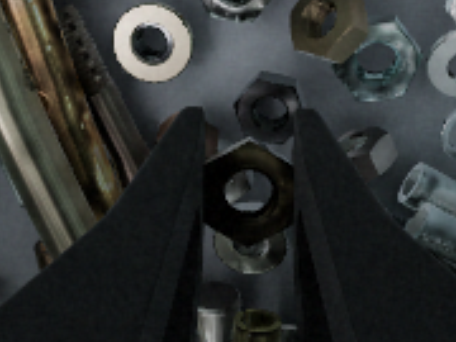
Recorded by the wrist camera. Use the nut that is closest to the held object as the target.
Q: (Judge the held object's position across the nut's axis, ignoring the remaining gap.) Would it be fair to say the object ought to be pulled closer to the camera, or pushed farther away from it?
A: pulled
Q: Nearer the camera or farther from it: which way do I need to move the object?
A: Nearer the camera.
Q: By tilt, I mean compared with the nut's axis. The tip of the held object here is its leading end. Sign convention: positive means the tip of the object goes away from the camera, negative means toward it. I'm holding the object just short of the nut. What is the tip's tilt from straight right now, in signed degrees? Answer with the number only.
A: 19
